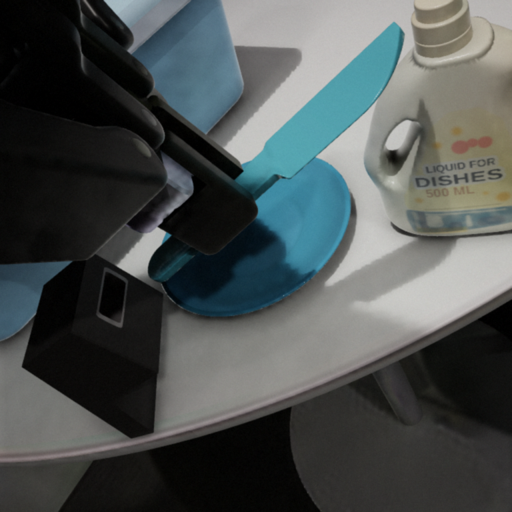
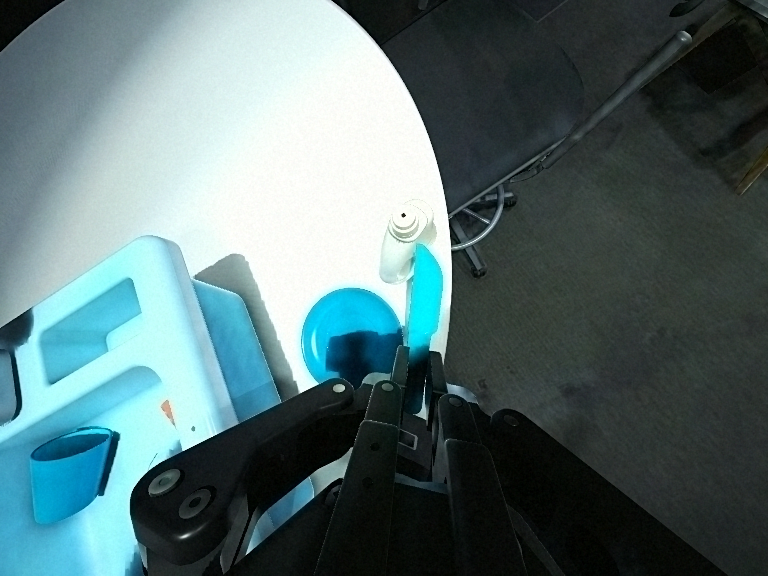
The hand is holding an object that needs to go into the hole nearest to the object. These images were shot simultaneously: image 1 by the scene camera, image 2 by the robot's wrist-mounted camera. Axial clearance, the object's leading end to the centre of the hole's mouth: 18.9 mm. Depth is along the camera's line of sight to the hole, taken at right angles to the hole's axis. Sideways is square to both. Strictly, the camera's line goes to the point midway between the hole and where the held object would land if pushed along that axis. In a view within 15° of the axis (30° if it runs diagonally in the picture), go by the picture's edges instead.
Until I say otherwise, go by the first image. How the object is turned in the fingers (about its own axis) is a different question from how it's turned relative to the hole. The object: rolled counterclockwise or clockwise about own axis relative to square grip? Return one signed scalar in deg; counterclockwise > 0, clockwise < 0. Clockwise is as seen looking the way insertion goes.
-1.2
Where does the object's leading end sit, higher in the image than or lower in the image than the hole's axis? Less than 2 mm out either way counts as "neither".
neither
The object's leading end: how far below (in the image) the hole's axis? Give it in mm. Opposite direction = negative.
2
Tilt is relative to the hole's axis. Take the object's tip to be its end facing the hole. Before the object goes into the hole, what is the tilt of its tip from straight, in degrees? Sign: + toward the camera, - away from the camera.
+7.6°
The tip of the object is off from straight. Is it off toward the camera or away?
toward
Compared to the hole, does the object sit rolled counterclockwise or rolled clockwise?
counterclockwise
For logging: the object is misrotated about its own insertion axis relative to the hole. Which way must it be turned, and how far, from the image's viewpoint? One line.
clockwise 5.4 degrees
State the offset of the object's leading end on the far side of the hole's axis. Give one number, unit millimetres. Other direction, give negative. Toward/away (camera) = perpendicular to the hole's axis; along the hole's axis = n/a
-1
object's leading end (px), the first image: [150, 274]
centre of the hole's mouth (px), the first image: [113, 296]
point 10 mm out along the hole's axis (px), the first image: [131, 283]
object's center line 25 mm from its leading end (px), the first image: [203, 226]
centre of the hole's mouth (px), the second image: [400, 435]
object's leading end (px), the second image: [410, 412]
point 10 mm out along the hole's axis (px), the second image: [404, 423]
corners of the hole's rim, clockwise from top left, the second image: [388, 424], [415, 436], [413, 448], [385, 435]
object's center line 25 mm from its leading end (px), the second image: [414, 378]
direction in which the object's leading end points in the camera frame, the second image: [-0.07, 0.97, 0.24]
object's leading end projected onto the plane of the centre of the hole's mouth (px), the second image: [402, 435]
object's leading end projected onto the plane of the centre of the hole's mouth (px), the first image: [114, 301]
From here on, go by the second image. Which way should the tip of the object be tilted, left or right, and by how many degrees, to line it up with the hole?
Left, 9.5 degrees
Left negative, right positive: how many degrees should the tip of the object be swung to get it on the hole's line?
-9.5°
